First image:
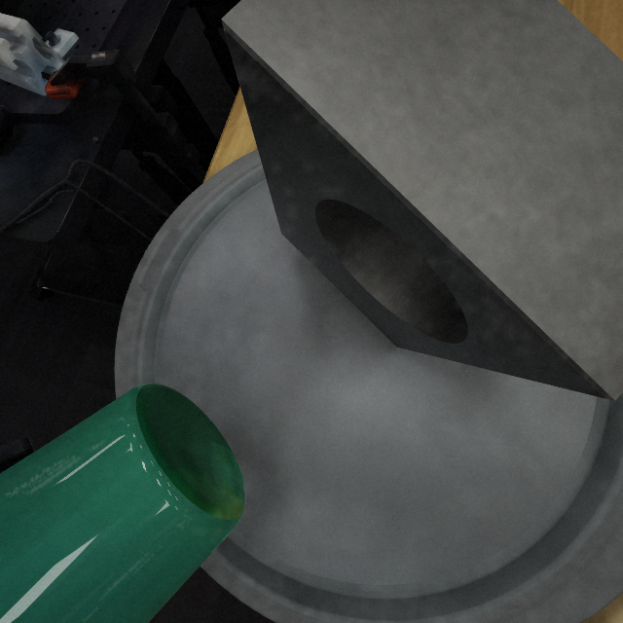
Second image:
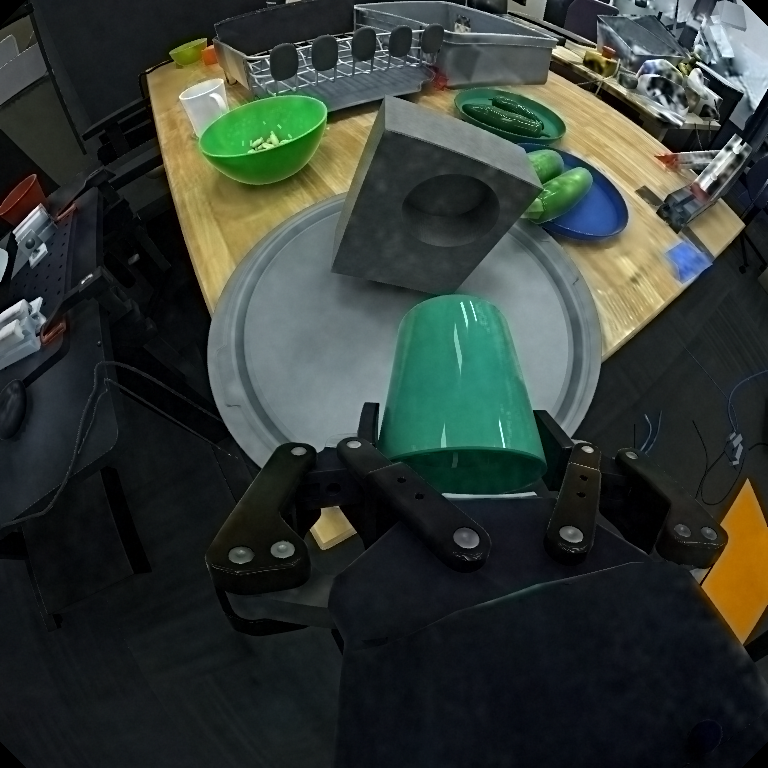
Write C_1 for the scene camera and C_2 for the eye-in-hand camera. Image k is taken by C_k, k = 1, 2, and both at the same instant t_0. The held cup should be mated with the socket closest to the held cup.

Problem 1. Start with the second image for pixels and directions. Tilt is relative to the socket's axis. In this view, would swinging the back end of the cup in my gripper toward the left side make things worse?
Yes

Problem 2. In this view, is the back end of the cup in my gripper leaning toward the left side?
Yes

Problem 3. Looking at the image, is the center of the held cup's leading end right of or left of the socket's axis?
Left

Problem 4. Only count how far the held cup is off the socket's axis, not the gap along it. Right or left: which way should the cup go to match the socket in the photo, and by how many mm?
Right, 7.2 mm

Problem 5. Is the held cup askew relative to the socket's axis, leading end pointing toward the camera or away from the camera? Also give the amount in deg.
Away, 8°

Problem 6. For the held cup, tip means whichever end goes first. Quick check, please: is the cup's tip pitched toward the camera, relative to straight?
No

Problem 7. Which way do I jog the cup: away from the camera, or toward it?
toward

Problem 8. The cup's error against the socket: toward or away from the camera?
Away
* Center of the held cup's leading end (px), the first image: (200, 442)
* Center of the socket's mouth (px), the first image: (382, 276)
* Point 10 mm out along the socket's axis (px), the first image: (362, 296)
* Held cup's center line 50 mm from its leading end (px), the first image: (75, 545)
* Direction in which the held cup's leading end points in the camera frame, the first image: [0.77, -0.62, 0.14]
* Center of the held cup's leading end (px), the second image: (454, 328)
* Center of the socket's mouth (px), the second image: (450, 213)
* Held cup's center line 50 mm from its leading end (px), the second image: (457, 413)
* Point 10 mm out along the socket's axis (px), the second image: (452, 223)
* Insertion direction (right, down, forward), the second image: [0.00, -0.93, 0.37]
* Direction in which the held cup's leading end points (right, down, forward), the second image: [0.07, -0.87, 0.49]
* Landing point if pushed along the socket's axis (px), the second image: (440, 217)
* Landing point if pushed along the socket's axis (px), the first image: (369, 270)
